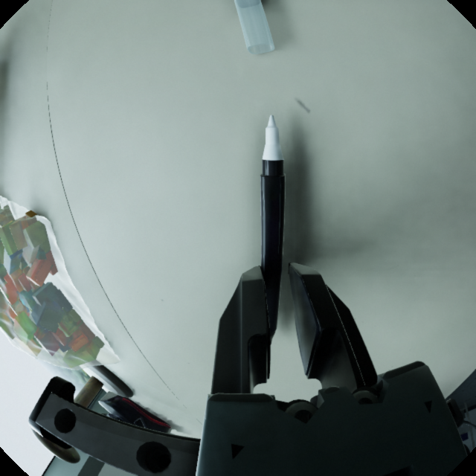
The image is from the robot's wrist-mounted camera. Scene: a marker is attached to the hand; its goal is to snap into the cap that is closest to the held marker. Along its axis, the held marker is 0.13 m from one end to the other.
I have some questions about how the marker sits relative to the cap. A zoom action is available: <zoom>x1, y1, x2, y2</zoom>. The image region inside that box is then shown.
<zoom>180, 10, 370, 200</zoom>
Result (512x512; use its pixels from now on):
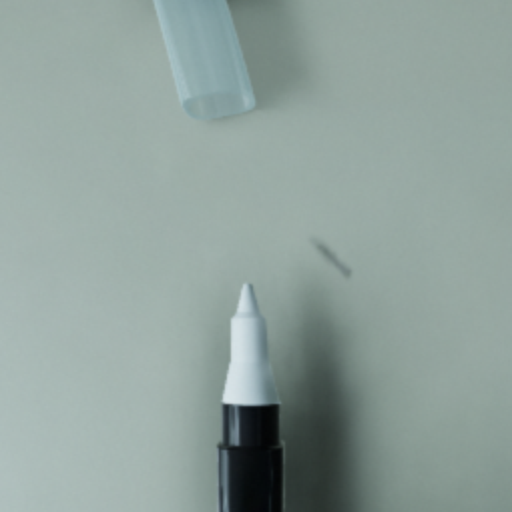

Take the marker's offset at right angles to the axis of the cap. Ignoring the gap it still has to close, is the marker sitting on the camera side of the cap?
Yes

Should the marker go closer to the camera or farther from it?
Farther

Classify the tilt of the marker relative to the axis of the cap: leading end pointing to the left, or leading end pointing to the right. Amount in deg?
Right, 8.1°

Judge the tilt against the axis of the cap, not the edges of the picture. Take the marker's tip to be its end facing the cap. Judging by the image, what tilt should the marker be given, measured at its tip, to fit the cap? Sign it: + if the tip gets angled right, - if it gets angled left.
-8.1°

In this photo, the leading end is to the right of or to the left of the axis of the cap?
Left
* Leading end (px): (247, 281)
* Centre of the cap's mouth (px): (219, 105)
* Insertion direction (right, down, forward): [-0.19, -0.89, -0.41]
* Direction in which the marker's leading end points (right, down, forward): [-0.05, -0.90, -0.44]
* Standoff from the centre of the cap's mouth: 29.2 mm
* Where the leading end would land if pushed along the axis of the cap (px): (206, 98)
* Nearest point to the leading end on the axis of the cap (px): (258, 282)
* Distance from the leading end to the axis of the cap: 3.9 mm
